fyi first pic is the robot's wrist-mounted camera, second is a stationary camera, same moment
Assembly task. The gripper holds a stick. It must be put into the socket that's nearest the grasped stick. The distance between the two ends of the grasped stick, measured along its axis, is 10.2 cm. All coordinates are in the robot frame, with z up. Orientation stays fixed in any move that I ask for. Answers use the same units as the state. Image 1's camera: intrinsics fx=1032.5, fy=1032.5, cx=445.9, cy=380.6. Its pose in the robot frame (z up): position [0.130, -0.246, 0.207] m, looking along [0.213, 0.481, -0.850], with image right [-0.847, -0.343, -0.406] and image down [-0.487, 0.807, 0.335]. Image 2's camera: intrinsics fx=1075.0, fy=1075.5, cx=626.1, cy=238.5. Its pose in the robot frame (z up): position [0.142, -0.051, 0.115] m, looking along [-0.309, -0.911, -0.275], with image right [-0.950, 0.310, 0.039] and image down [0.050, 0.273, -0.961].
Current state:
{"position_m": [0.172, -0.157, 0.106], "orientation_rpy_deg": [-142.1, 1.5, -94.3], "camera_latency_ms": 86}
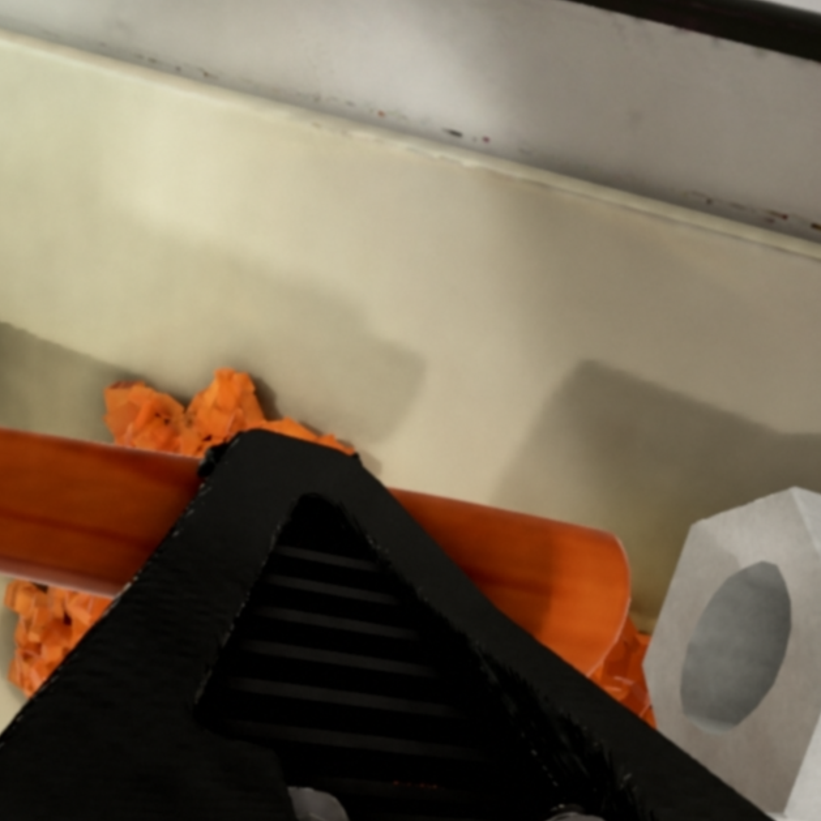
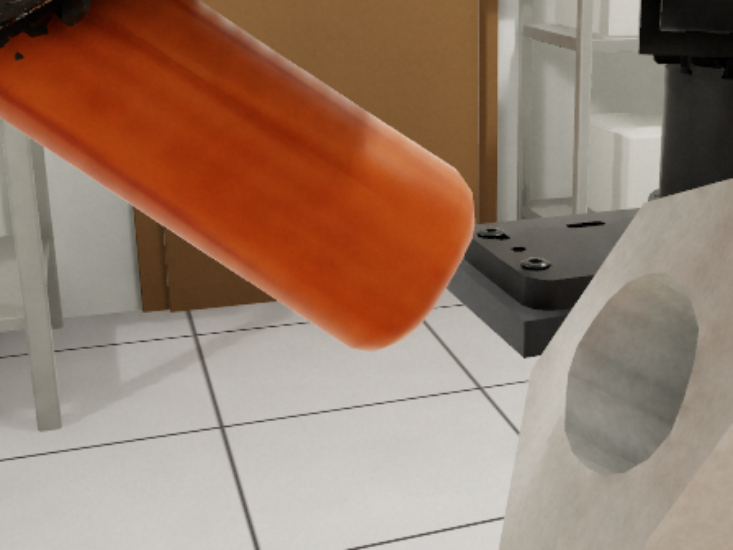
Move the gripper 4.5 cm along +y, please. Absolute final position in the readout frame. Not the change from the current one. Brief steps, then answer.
Now at [0.172, -0.157, 0.106]
Move by [0.000, 0.045, 0.000]
x: 0.172 + 0.000 = 0.172
y: -0.157 + 0.045 = -0.112
z: 0.106 + 0.000 = 0.106
=> [0.172, -0.112, 0.106]

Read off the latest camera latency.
86 ms
